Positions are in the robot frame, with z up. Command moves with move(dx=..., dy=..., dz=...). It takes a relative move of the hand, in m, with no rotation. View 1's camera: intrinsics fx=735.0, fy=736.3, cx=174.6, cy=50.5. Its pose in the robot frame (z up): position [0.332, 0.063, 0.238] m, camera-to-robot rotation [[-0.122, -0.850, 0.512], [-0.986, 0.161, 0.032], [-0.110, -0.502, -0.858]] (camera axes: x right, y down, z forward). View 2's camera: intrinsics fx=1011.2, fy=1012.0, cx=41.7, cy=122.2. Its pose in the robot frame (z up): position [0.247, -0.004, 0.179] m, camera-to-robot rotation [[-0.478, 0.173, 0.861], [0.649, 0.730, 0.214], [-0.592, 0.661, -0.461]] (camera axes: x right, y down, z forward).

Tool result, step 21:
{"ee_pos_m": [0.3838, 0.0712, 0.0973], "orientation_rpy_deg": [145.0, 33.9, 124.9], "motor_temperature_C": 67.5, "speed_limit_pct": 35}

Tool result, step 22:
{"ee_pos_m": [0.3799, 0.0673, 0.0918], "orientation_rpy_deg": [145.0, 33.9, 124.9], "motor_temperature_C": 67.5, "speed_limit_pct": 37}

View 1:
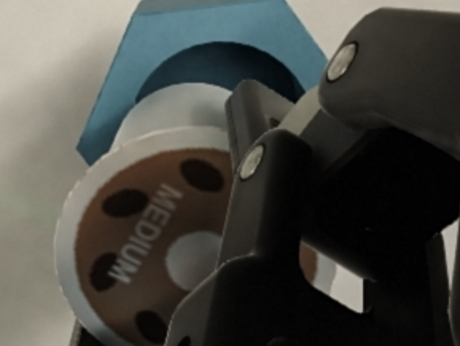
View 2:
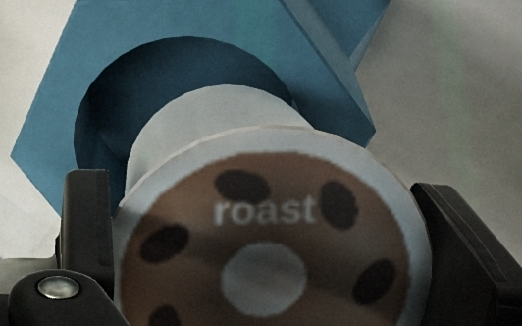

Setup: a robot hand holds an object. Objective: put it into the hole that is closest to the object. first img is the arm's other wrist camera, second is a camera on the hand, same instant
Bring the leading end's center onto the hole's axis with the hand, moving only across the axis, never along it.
move(dx=0.0022, dy=-0.0075, dz=0.0018)
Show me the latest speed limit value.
37%
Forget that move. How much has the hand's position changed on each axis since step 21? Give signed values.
[-0.0039, -0.0039, -0.0055]
